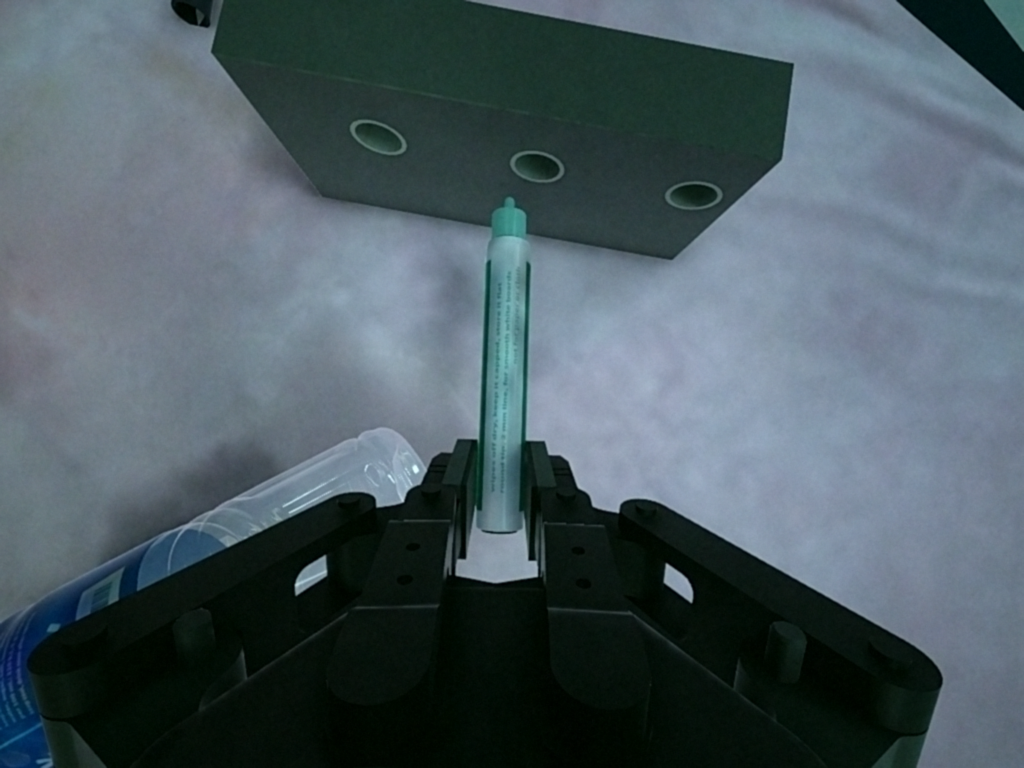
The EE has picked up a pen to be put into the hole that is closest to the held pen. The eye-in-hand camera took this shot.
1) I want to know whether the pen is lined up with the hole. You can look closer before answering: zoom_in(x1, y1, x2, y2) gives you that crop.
zoom_in(390, 110, 630, 350)
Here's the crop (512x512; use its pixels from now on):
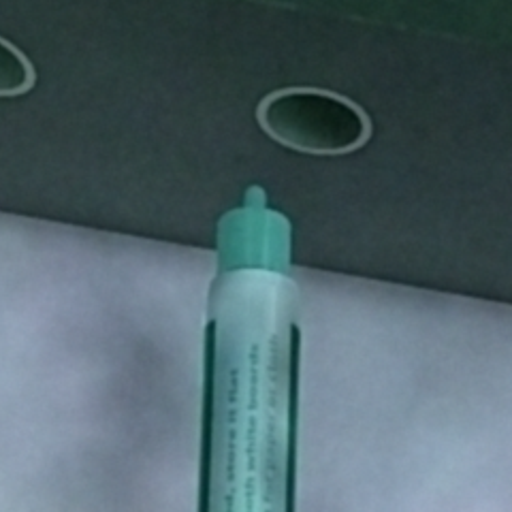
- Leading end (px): (255, 187)
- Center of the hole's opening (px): (314, 122)
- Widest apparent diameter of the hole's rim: 98 px
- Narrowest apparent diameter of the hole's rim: 54 px
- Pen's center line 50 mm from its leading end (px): (246, 467)
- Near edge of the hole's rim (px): (320, 94)
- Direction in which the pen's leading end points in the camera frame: [0.03, -0.99, 0.16]
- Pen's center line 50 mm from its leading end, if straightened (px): (205, 468)
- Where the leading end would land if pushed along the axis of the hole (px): (268, 114)
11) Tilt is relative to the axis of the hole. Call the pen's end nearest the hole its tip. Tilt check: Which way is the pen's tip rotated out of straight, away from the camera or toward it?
The tip is rotated 5° away from the camera.
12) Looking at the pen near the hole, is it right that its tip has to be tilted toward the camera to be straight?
Yes
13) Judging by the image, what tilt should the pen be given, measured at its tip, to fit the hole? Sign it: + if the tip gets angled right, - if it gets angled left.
8°
